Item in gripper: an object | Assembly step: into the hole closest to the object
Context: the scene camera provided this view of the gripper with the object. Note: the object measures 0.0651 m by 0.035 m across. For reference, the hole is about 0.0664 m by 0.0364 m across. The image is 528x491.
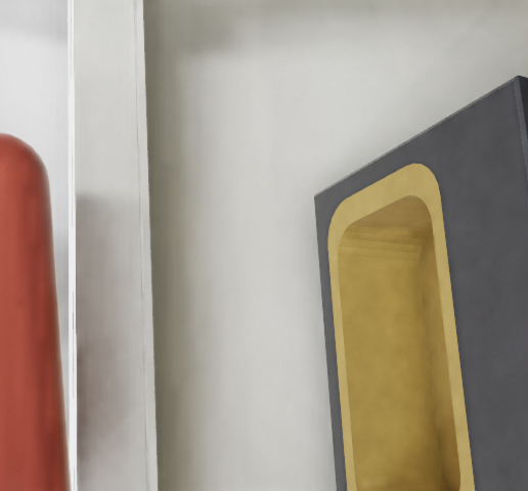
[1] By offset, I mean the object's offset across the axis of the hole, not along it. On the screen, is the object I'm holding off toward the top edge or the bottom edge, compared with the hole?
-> top

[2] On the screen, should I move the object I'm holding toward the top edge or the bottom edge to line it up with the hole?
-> bottom

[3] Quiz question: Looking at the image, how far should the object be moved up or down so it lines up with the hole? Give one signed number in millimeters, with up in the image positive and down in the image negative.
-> -1.2 mm

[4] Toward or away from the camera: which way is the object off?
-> Toward the camera

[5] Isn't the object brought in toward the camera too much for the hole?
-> Yes

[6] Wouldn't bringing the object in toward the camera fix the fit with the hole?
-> No

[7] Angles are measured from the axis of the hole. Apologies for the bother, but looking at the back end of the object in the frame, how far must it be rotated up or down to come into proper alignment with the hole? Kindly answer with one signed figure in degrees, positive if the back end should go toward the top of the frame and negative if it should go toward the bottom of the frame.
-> +4°

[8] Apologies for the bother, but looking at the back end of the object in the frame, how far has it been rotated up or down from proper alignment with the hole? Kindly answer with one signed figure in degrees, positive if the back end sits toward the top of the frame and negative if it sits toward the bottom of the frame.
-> -4°
